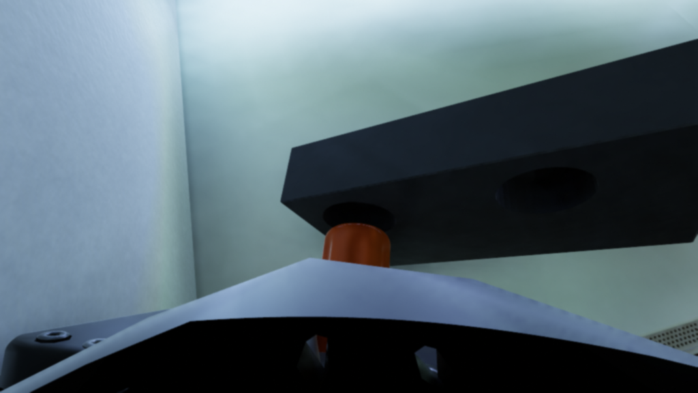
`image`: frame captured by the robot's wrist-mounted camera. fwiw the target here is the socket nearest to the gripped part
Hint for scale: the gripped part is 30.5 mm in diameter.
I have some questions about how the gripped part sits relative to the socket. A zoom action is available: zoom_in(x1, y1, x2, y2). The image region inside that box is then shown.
zoom_in(280, 140, 430, 290)
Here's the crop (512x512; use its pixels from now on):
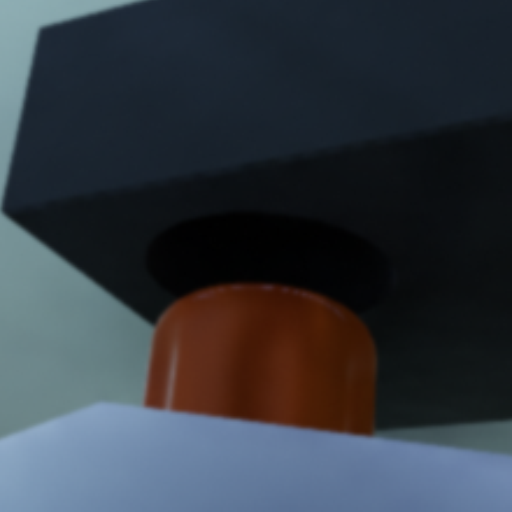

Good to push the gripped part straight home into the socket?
Yes. It's lined up and straight, so push it straight in.

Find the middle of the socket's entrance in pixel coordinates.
(269, 272)

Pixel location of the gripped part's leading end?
(265, 319)

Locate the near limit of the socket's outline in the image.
(275, 213)

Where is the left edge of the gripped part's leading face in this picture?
(165, 310)

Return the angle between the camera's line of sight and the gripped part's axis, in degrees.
66°

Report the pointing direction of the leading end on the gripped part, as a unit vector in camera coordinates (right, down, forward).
[0.09, -0.87, 0.49]

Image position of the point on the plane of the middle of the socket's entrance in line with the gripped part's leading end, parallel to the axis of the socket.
(270, 274)

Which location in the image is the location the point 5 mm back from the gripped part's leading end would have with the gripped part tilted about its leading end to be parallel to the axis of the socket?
(262, 353)

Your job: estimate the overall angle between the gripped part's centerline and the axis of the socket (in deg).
1°
